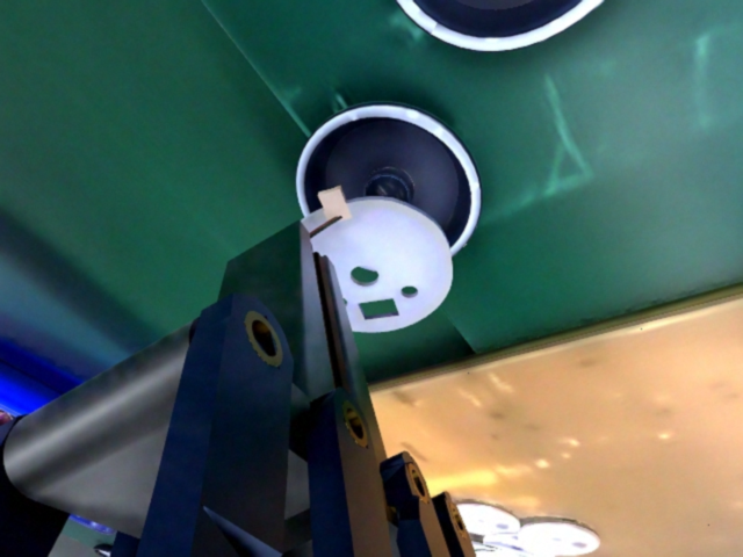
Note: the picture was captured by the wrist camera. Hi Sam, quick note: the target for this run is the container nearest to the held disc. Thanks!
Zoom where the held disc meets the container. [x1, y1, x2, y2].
[210, 80, 550, 420]
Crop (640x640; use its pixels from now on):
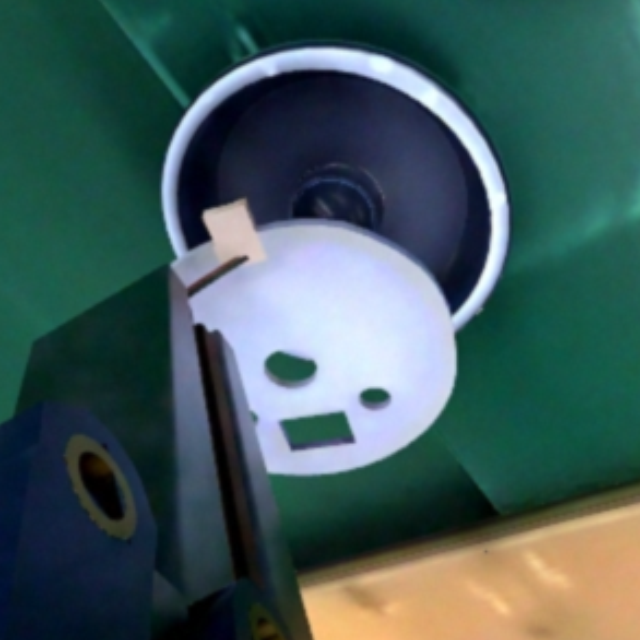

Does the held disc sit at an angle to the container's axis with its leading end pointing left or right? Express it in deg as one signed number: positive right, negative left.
-9

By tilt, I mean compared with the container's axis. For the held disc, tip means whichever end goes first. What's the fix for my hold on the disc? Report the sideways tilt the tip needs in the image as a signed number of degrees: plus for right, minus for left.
9°

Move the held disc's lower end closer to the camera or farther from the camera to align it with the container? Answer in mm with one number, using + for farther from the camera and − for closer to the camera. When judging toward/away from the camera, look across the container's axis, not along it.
-6

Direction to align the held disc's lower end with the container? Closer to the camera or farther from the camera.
Closer

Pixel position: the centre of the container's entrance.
(328, 229)

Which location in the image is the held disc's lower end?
(285, 354)

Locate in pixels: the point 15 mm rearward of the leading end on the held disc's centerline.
(276, 422)

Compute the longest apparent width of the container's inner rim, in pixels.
316

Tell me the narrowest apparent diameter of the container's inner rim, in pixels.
273

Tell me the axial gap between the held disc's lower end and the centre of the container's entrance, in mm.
31

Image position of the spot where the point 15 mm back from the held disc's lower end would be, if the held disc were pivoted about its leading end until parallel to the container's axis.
(261, 416)

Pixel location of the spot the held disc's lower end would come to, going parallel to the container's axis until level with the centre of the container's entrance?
(322, 255)

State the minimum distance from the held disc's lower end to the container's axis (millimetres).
6
